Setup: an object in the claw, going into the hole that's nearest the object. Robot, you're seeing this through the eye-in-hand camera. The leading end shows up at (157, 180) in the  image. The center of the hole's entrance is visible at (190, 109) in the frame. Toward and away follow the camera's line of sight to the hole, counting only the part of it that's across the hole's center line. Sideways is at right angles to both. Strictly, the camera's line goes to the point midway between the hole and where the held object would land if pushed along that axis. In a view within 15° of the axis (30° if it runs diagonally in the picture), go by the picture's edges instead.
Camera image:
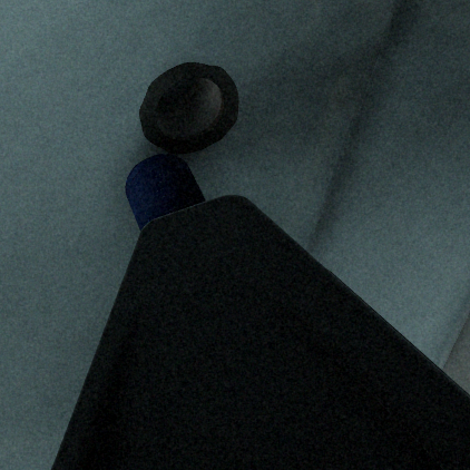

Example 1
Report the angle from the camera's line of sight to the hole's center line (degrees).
34°
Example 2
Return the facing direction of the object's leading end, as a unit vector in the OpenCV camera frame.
[-0.25, -0.52, 0.82]
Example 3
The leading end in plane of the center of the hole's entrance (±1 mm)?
No
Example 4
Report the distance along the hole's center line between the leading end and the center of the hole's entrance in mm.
5 mm
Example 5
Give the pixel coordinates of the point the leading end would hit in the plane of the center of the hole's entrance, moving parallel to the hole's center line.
(145, 158)
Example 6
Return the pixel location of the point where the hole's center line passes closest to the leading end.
(203, 130)
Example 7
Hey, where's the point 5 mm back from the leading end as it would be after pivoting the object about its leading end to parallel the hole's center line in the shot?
(169, 203)
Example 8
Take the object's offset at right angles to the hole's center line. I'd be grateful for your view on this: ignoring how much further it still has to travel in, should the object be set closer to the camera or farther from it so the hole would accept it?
closer
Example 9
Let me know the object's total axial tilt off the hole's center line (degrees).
3°
